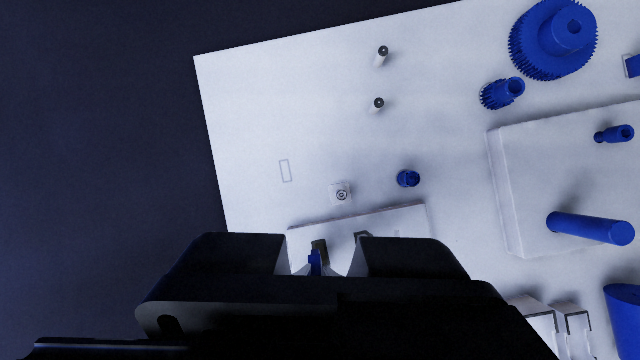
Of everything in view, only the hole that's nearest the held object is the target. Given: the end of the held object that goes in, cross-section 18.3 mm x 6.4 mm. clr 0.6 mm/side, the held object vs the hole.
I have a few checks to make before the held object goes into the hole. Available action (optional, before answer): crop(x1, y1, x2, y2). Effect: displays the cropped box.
crop(260, 200, 360, 300)
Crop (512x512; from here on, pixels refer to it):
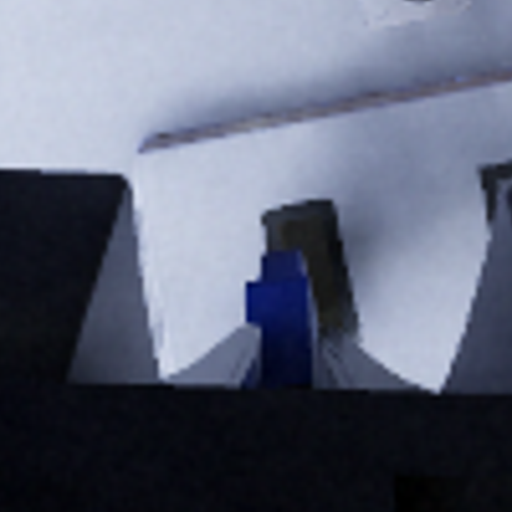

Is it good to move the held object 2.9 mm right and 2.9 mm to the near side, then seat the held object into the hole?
No. Tilt the held object's back end 12 deg to the near side, pivoting on its leading end. Then make that move, and push it straight in.

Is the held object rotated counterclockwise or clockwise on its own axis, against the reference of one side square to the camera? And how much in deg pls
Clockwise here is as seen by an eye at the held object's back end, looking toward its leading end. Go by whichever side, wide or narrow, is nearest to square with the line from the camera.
Counterclockwise, 12 deg

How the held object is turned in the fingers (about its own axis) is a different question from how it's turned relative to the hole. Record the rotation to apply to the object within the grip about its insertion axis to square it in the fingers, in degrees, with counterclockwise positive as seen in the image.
-12°
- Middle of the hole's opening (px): (310, 278)
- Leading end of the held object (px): (290, 302)
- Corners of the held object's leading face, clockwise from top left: (260, 253), (301, 247), (320, 350), (281, 356)
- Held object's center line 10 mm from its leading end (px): (289, 342)
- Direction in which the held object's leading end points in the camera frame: [0.01, -0.21, 0.98]
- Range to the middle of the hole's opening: 18.0 cm
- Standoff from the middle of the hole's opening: 3.1 mm
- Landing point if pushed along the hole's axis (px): (291, 295)
